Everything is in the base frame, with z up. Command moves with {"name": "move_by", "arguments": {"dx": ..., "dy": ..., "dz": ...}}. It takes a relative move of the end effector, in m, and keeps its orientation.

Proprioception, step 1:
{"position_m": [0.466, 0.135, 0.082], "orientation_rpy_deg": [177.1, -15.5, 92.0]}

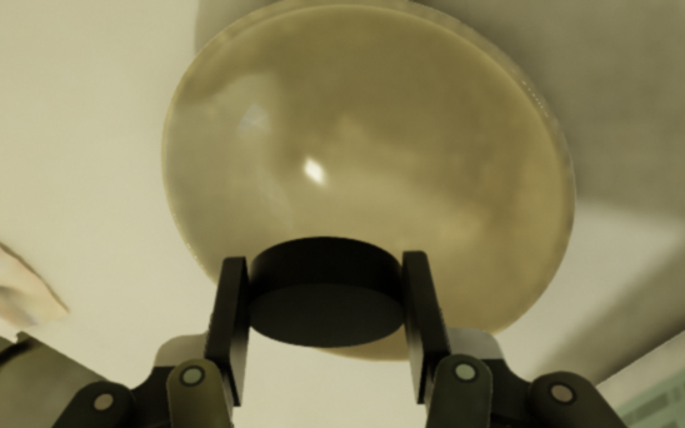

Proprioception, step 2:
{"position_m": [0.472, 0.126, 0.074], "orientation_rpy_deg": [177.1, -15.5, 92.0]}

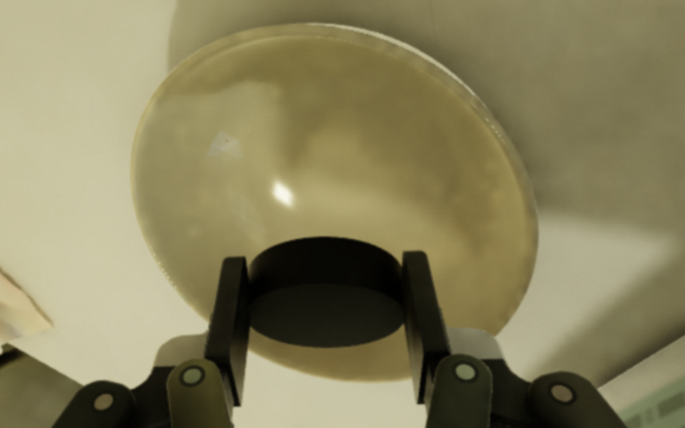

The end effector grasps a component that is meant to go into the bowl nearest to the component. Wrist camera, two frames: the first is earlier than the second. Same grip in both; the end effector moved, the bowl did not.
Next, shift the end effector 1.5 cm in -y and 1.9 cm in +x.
{"name": "move_by", "arguments": {"dx": 0.019, "dy": -0.015, "dz": 0.000}}
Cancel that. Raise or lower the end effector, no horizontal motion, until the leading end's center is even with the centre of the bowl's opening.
{"name": "move_by", "arguments": {"dx": 0.000, "dy": 0.000, "dz": -0.014}}
